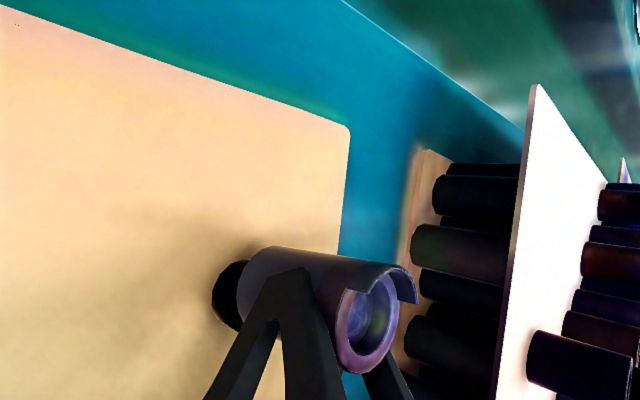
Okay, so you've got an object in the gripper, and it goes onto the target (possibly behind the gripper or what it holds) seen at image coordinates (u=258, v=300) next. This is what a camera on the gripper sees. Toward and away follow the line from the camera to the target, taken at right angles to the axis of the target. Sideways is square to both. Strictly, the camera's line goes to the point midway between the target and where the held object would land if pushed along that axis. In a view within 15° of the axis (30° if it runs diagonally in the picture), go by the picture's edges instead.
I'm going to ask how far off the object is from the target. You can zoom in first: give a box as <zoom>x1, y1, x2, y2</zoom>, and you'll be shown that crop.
<zoom>210, 150, 460, 400</zoom>
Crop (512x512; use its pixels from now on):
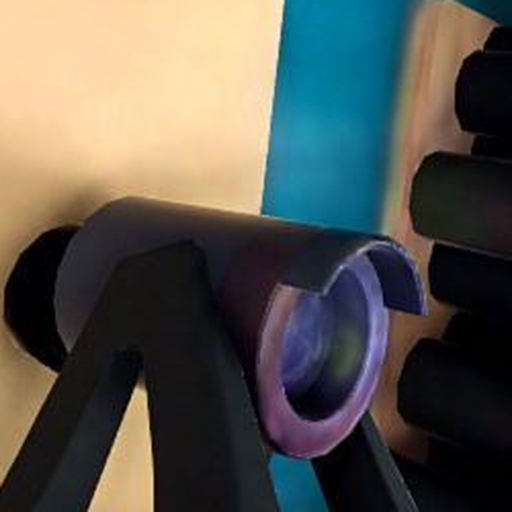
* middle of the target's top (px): x=99, y=307
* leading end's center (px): x=126, y=282
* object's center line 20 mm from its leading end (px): x=208, y=306
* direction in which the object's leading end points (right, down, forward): [-0.73, -0.02, 0.69]
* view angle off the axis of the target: 41°
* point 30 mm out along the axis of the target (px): x=222, y=365
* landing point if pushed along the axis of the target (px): x=120, y=280
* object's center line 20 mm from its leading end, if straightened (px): x=205, y=315
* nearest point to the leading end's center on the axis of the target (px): x=105, y=310
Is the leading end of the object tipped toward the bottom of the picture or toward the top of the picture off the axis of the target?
down
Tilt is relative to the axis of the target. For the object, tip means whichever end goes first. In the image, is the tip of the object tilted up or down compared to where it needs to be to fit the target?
down
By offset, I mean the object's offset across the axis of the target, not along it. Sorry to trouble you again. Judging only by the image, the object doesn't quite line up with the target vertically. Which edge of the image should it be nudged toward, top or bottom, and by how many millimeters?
Bottom, 5.5 mm
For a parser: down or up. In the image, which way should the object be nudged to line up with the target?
down
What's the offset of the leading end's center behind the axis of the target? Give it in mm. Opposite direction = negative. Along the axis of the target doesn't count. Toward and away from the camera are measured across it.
1.8
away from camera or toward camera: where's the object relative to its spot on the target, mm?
away from camera, 1.8 mm
